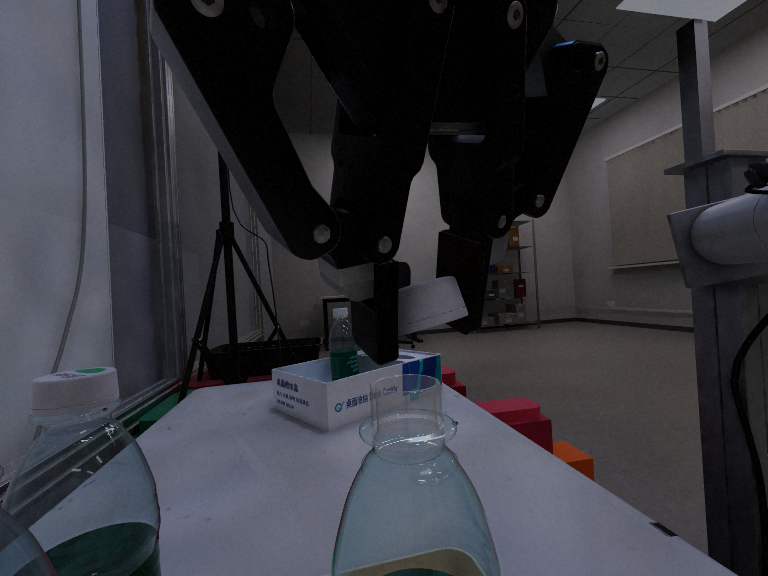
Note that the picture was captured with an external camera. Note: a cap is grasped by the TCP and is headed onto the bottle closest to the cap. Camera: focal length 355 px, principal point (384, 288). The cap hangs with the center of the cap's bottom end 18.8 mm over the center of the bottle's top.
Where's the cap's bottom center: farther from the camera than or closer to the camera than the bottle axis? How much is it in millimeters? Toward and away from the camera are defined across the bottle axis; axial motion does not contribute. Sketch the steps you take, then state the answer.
Bottom at (425, 327), bottle at (404, 382)
Gap along the axis ≈ 18.8 mm
Pushed straight on, it lands at (428, 377)
Its miss has a component of 3.9 px farther from the camera
Scale that way ≈ 0.7 px/mm
Offset = 3.9 / 0.7 = 5.6 mm
So: 5.6 mm farther
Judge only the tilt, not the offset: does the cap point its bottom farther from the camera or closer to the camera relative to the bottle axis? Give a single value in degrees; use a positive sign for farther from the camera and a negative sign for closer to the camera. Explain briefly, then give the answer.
If it were straight, the cap would be seen about 84° from end-on
It's seen about 88° from end-on
Its rear end leans 88 - 84 = 4° farther from the camera, so its bottom points closer to the camera
So: -4
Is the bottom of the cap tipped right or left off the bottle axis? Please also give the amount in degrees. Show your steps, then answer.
Bottom at (425, 327)
10 mm back along its center line: (417, 301)
If it were straight, that would be at (424, 300)
The difference has a component of 6.2 px left
At about 2.67 px/mm, that's 6.2 / 2.67 = 2.3 mm
Its rear end leans asin(2.3 / 10) = 13° that way, so its bottom points right
So: 13 deg right
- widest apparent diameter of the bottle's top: 71 px
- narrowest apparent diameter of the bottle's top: 19 px
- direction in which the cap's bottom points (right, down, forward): [0.28, 0.95, -0.10]
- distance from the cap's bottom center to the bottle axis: 10.4 mm
